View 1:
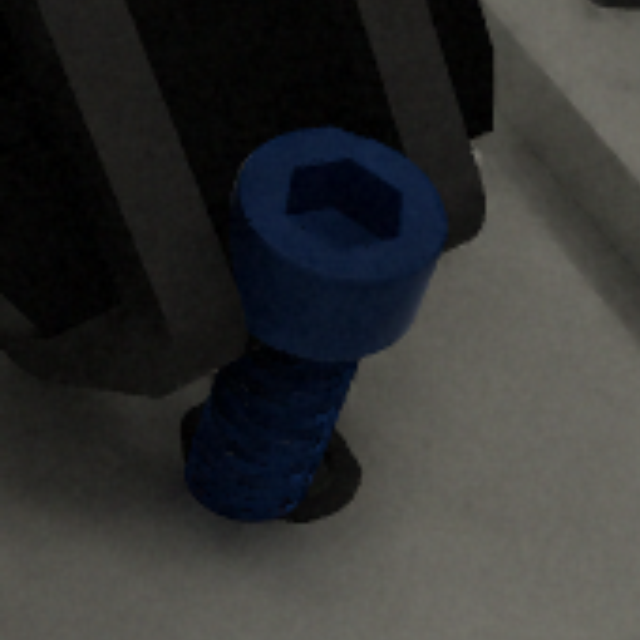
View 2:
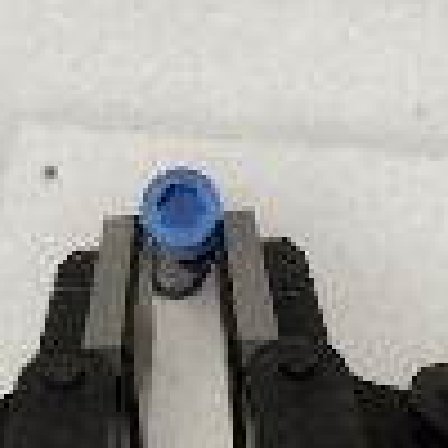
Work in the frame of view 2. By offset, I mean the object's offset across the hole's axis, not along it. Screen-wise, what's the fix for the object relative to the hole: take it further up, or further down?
Take it further down on the screen.
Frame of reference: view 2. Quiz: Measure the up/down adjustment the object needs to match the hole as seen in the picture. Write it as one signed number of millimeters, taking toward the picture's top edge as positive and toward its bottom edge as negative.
-4 mm
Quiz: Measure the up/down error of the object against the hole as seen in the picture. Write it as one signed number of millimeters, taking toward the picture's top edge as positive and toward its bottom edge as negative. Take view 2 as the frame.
+4 mm
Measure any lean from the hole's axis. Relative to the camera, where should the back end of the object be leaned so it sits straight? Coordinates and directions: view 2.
Away from the camera
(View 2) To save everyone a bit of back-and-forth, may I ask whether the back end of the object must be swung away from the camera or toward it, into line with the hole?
Away
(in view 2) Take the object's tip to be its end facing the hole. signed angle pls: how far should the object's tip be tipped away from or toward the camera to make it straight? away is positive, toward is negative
-8°
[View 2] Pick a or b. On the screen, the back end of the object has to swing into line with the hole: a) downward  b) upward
a
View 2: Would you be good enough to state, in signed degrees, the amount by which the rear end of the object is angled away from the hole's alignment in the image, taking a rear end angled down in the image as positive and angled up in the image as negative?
-9°
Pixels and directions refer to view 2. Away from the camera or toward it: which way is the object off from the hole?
toward
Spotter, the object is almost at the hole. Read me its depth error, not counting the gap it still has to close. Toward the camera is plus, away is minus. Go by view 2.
+3 mm
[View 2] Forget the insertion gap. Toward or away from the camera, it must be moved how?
Away from the camera
